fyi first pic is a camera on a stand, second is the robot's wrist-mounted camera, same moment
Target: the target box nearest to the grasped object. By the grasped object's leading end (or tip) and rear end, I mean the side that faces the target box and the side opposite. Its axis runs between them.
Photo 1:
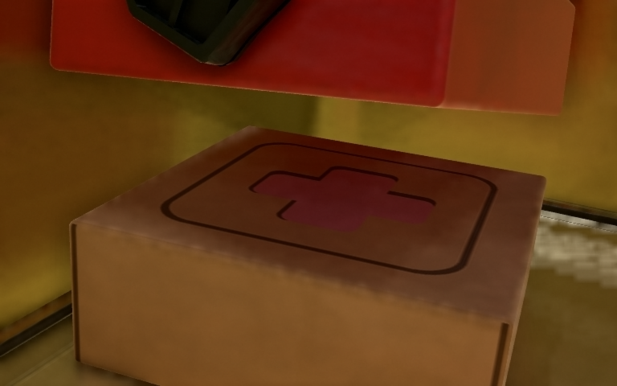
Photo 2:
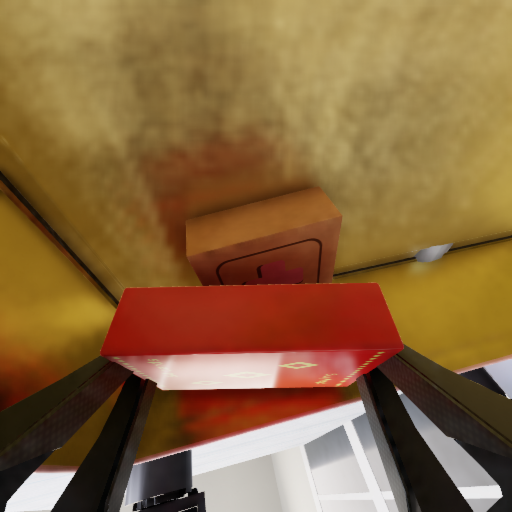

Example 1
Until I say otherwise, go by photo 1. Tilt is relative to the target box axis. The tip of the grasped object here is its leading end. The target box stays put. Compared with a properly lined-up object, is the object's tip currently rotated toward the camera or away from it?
The tip is rotated 12.8° toward the camera.

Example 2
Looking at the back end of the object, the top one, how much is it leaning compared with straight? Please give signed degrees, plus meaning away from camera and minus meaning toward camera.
+12.8°

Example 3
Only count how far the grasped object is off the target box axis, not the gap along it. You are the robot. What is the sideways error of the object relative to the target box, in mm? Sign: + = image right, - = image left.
+0.8 mm

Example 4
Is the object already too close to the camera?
No
